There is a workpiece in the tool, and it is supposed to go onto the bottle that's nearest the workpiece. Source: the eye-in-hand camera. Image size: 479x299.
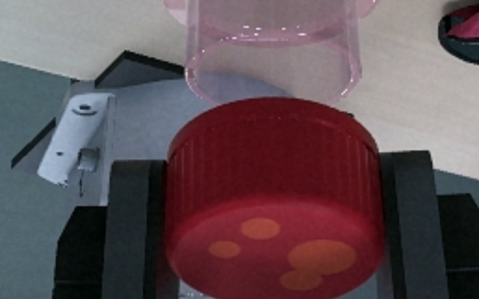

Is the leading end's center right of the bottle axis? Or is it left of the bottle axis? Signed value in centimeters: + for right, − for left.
-0.01
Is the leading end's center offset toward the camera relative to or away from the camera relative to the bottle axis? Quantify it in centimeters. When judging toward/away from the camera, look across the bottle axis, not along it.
away, 0.33 cm
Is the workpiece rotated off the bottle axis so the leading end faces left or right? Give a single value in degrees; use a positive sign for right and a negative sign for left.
0
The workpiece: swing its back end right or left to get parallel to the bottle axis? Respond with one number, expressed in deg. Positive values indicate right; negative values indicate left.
0
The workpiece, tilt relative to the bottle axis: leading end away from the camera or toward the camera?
away
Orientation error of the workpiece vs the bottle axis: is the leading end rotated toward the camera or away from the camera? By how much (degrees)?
away, 13°
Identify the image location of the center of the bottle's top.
[273, 78]
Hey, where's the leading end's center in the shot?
[273, 162]
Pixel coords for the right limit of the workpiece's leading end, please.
[379, 162]
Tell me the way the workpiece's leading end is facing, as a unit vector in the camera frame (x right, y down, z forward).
[-0.01, -0.82, 0.57]
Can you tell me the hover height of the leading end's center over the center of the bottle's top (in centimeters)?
1.14 cm
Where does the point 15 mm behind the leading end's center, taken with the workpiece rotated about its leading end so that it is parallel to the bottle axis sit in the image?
[274, 266]
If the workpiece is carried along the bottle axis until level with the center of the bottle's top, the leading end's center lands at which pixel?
[273, 89]
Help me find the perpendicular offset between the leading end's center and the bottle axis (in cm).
0.33 cm
